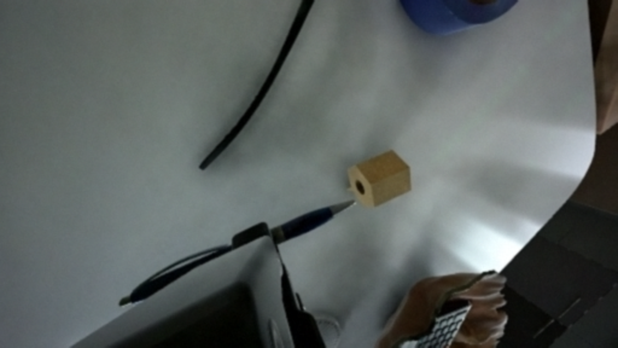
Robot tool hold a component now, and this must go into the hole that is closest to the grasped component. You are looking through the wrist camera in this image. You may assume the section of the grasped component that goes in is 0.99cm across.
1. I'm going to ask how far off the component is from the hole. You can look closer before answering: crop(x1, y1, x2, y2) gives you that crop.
crop(270, 110, 400, 240)
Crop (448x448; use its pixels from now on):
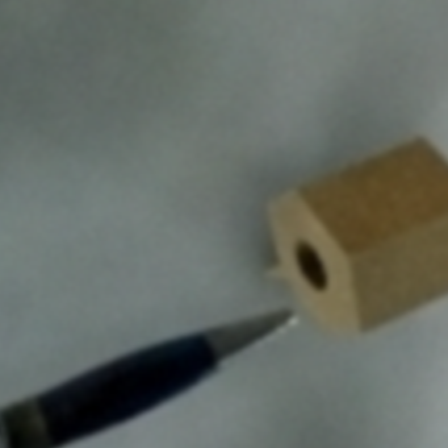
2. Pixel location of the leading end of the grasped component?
[292, 314]
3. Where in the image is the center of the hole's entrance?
[310, 264]
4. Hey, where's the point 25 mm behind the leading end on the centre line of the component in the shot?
[177, 363]
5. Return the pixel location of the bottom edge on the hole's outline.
[323, 290]
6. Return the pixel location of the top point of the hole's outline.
[297, 239]
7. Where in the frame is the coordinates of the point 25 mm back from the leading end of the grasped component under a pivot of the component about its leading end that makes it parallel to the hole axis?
[178, 366]
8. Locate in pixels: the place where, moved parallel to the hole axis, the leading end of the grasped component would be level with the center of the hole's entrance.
[323, 301]
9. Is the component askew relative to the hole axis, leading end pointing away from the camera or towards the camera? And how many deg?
2° away
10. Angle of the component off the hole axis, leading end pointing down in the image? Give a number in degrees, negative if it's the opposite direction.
1
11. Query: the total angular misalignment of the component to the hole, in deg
2
